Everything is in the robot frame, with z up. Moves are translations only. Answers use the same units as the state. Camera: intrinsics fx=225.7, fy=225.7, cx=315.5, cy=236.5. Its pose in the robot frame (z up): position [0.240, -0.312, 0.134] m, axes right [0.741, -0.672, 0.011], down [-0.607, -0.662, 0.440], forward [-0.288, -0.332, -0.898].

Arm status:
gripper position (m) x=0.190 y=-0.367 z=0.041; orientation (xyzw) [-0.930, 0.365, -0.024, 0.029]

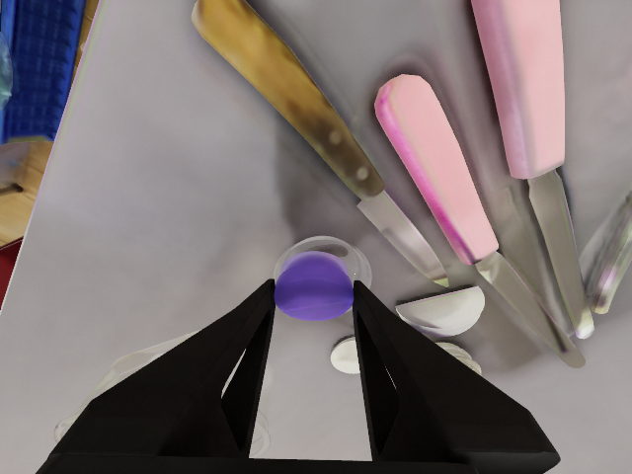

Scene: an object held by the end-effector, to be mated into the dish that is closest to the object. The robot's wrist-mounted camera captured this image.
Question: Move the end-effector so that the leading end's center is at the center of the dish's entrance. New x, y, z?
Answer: x=0.187 y=-0.378 z=0.035
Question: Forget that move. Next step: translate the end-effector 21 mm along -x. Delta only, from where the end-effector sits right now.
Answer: x=-0.021 y=0.000 z=0.000
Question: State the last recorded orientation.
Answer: [-0.930, 0.365, -0.024, 0.029]
